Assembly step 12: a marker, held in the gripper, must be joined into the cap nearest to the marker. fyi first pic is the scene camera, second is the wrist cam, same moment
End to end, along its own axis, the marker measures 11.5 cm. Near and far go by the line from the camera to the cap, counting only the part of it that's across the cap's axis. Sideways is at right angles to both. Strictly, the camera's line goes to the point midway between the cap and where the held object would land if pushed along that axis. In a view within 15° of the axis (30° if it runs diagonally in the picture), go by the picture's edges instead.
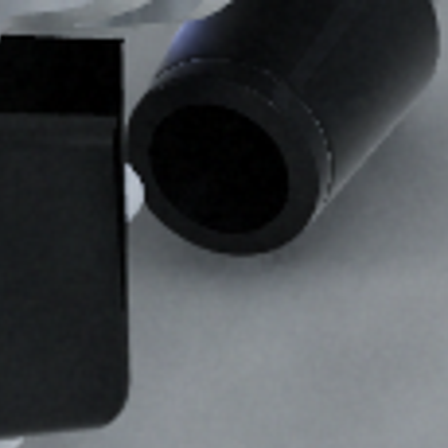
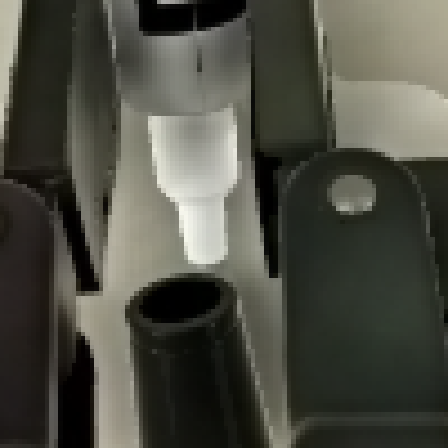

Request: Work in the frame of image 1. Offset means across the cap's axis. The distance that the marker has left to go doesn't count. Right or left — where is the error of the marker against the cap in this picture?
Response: Left
